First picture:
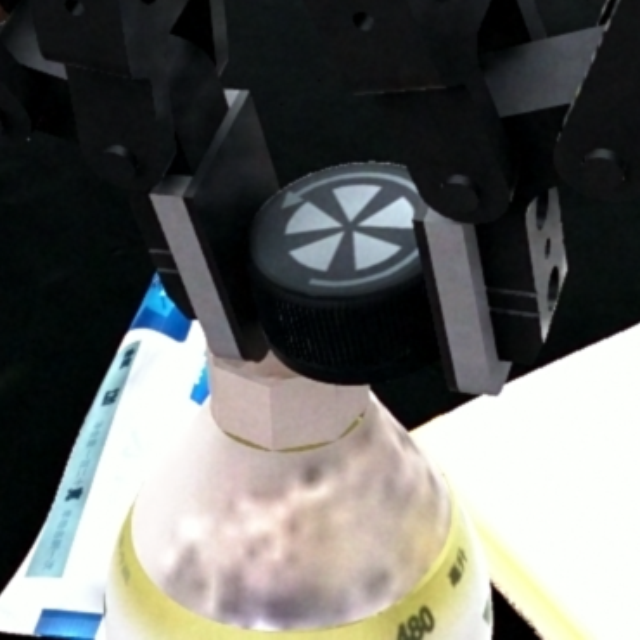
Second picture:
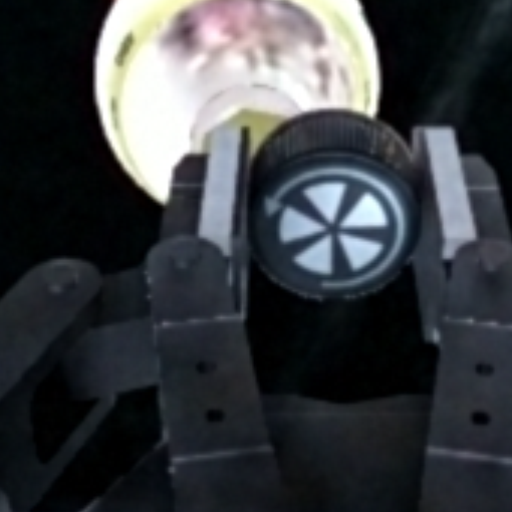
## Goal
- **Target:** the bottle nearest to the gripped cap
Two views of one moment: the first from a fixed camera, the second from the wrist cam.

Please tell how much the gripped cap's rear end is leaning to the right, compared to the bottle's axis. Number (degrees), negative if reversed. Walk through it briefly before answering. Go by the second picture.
Leading end at [331, 183]
10 mm back along its center line: [332, 211]
If it were straight, that would be at [338, 202]
The difference has a component of 8.0 px to the left
At about 5.57 px/mm, that's 8.0 / 5.57 = 1.4 mm
Its rear end leans asin(1.4 / 10) = 8° that way, so its leading end points to the right
=> -8

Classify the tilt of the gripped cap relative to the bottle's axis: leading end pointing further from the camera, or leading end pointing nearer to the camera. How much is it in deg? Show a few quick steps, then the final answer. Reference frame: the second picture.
Leading end at [331, 183]
10 mm back along its center line: [332, 211]
If it were straight, that would be at [338, 202]
The difference has a component of 6.8 px further from the camera
At about 5.15 px/mm, that's 6.8 / 5.15 = 1.3 mm
Its rear end leans asin(1.3 / 10) = 7° that way, so its leading end points nearer to the camera
=> 7 deg nearer

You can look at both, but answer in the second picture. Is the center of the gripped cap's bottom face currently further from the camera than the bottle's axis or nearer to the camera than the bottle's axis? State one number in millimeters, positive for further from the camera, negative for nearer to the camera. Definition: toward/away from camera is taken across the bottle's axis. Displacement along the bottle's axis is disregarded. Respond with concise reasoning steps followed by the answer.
The second picture: leading end at [331, 183], bottle at [254, 164]
The first picture: leading end at [367, 308], bottle at [285, 334]
Let g be the gap along the axis, d the offset away from the second picture's camera, and s the offset to the right in the second picture
s ≈ 13.1 mm
In the second picture it looks 6.3 mm out along the axis: 0.33 g + 0.94 d - 0.08 s = 6.3
In the first picture it looks 3.3 mm out along the axis: 0.8 g - 0.6 d - 0.09 s = 3.3
Solving: g = 9.1 mm, d = 4.6 mm
=> 4.6
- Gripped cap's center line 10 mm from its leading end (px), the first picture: [356, 258]
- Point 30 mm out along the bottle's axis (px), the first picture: [278, 168]
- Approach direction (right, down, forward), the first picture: [0.04, 0.84, 0.55]
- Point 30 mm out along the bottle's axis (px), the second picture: [265, 222]
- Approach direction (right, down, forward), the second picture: [-0.10, -0.39, 0.92]
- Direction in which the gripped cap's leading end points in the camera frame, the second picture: [0.01, -0.54, 0.84]
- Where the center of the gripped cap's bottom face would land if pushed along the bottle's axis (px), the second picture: [326, 167]
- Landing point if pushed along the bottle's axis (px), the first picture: [368, 357]

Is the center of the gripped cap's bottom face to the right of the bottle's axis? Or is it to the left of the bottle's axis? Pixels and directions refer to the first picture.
Right

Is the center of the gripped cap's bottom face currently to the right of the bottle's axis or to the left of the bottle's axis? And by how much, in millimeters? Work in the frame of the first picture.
12.5 mm right
